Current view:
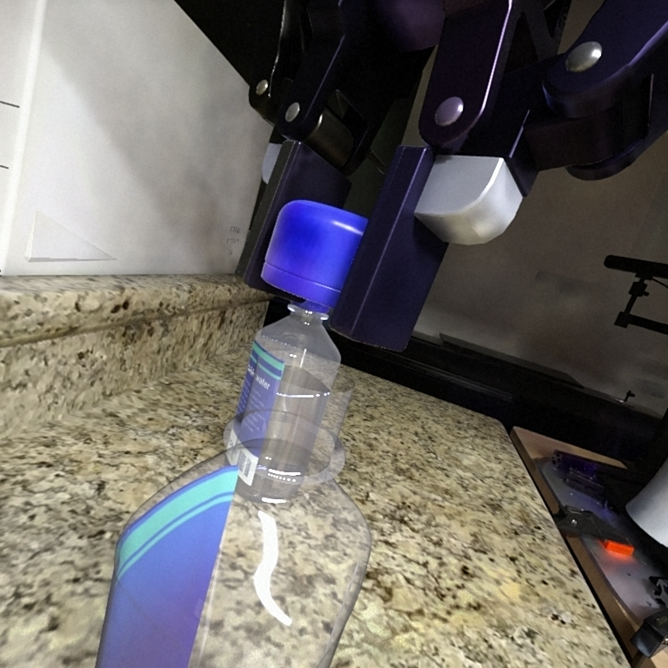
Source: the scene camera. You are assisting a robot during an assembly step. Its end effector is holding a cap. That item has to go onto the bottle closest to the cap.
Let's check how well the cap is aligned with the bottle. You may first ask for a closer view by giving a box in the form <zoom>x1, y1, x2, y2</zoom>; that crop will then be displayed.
<zoom>130, 180, 490, 540</zoom>
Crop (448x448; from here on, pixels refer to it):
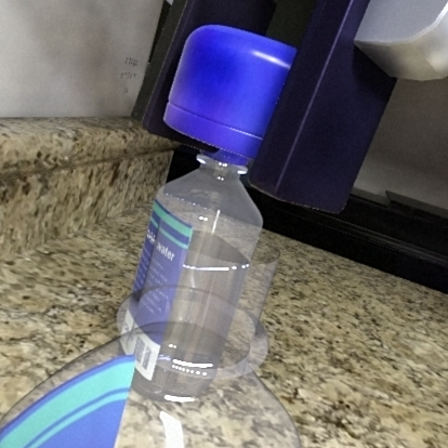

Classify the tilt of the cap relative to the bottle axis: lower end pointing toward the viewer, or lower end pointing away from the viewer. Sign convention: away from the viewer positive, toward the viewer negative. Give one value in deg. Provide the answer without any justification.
-1

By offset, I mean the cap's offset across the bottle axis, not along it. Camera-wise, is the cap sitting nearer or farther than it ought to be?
farther

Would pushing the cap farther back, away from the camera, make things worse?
Yes

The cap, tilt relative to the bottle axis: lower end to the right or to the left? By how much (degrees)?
left, 2 degrees

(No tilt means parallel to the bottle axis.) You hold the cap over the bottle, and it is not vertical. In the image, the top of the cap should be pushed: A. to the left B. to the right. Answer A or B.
A
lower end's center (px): [239, 144]
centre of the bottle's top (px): [197, 316]
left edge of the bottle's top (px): [128, 297]
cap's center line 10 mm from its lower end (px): [255, 95]
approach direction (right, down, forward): [-0.28, 0.94, 0.22]
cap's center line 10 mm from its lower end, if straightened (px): [253, 94]
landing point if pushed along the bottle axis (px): [191, 311]
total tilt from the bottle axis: 2 degrees
